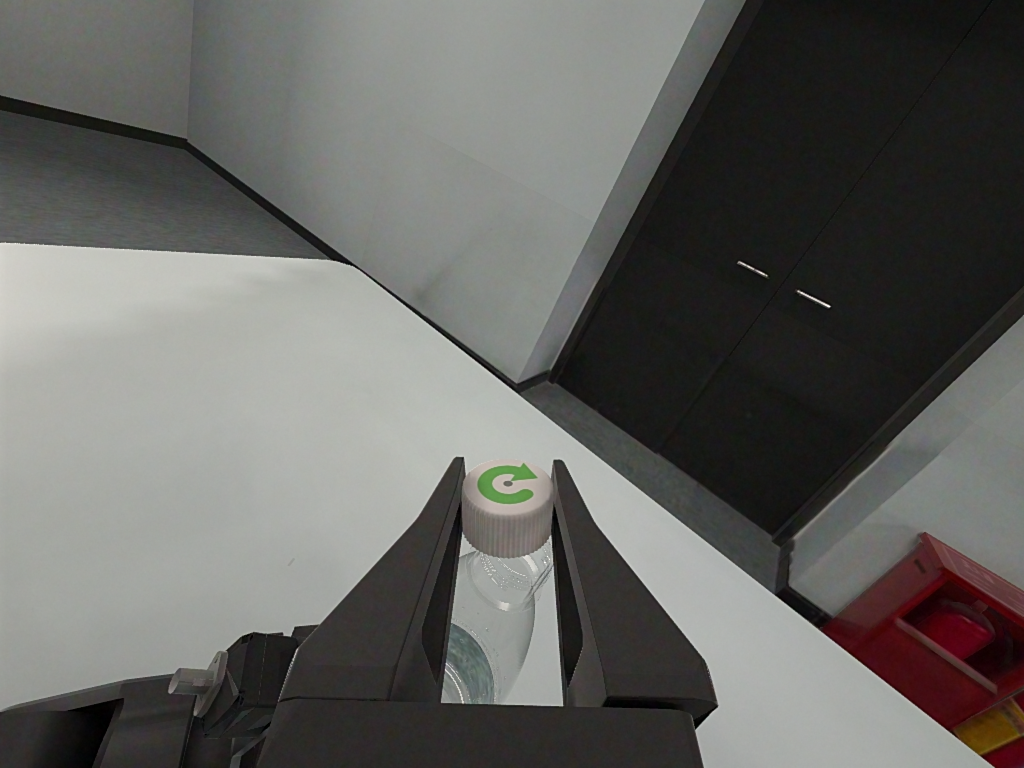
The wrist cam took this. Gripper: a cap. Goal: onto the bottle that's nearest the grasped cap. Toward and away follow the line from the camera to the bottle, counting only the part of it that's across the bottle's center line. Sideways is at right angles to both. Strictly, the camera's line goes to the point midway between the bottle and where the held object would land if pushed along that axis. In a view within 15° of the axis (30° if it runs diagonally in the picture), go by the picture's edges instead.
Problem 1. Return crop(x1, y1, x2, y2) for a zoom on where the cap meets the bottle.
crop(410, 470, 660, 720)
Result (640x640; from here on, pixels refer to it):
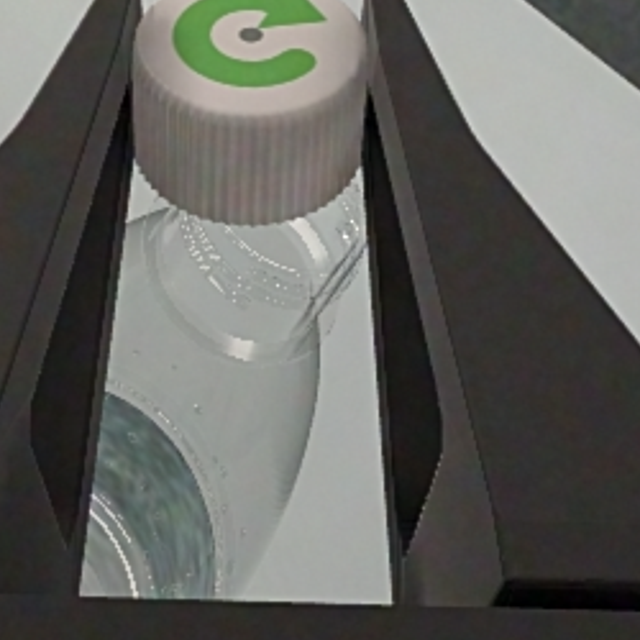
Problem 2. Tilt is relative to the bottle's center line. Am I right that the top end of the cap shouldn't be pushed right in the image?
No
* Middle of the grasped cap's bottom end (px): (248, 135)
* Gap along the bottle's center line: 13.3 mm
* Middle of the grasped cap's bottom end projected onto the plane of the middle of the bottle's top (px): (211, 197)
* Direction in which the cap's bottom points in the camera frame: [-0.03, 0.91, 0.42]
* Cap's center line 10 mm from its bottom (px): (249, 77)
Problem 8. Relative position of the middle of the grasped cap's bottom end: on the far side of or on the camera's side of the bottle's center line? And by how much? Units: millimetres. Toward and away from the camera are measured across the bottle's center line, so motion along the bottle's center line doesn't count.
9.1 mm to the camera's side
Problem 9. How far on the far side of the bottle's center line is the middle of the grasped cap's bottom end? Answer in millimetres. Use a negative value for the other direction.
-9.1
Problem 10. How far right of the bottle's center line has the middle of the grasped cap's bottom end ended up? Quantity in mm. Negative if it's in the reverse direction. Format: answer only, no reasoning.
-8.6
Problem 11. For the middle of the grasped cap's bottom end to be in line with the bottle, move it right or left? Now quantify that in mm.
8.6 mm right
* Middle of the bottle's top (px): (286, 192)
